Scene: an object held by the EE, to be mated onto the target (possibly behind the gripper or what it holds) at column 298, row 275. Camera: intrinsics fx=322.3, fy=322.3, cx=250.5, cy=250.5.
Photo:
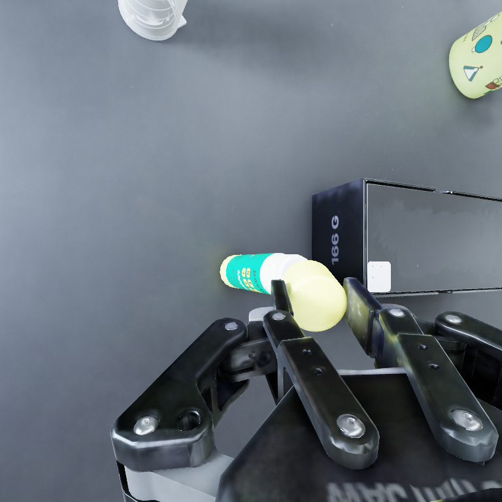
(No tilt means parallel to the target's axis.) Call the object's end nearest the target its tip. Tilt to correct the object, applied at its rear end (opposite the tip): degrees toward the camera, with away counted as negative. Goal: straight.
-21.6°
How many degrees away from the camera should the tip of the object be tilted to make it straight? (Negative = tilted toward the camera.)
-21.6°
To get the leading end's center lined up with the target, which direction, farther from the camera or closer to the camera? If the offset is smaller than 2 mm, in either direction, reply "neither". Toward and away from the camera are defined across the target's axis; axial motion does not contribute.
neither
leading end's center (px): (306, 285)
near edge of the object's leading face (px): (281, 280)
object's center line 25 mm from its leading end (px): (315, 301)
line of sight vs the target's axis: 32.2 degrees
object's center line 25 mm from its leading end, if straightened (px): (334, 288)
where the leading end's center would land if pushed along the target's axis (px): (296, 284)
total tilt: 27.6 degrees
